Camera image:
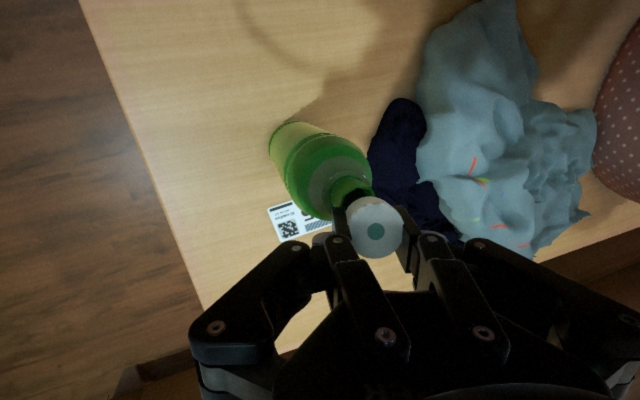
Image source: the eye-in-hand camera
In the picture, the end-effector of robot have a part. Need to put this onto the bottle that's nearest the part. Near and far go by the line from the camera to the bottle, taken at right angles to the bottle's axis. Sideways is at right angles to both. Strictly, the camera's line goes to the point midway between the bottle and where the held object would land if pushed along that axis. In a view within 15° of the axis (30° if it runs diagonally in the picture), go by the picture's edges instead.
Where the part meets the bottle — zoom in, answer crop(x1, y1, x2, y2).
crop(320, 180, 430, 290)
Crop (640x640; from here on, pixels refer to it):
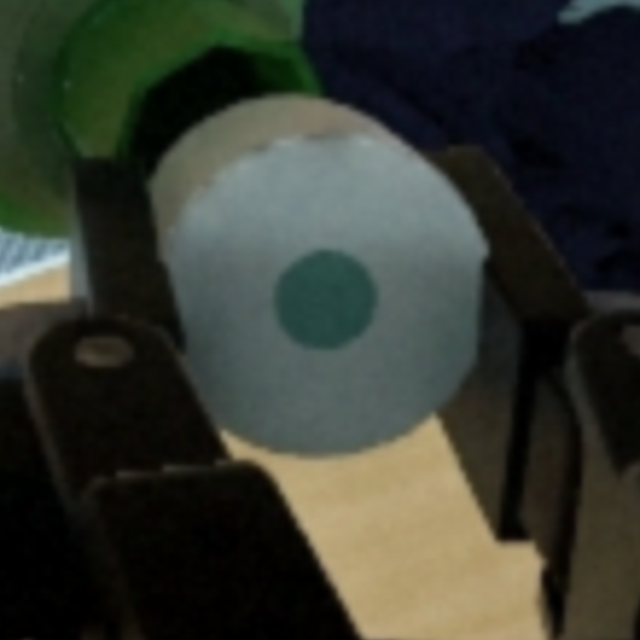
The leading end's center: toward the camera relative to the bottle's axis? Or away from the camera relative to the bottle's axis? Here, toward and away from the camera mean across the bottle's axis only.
Away
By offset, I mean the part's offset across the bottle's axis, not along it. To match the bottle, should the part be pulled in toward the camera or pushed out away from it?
Pulled in
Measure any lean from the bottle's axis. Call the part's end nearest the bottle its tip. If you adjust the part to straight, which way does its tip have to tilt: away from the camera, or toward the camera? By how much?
Toward the camera, 17 degrees
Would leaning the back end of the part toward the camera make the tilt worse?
Yes
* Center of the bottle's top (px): [224, 144]
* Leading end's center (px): [282, 241]
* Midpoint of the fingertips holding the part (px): [270, 242]
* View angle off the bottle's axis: 31°
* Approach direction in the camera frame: [-0.27, -0.33, 0.91]
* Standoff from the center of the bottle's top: 7 mm
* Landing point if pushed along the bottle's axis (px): [254, 214]
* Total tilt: 17°
